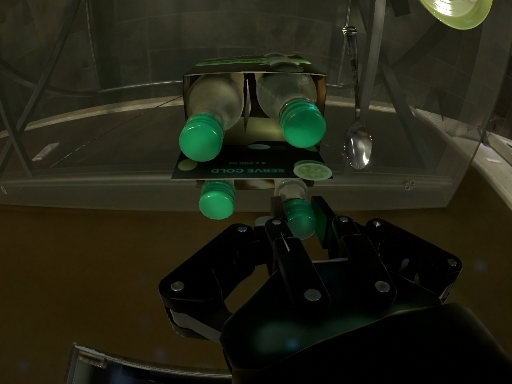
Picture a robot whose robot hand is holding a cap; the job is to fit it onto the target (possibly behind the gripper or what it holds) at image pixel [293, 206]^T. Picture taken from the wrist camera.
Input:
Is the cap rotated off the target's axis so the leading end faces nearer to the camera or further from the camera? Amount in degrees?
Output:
Further, 3°
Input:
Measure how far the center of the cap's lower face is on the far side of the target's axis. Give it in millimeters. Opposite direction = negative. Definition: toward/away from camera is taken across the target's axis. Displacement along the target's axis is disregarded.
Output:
4.4
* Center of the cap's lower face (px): (295, 212)
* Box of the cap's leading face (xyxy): [278, 198, 312, 224]
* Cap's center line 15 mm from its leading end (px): (298, 227)
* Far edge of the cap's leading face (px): (297, 224)
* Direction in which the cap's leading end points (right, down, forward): [-0.03, -0.60, 0.80]
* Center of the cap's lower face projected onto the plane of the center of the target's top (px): (295, 210)
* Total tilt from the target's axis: 3°
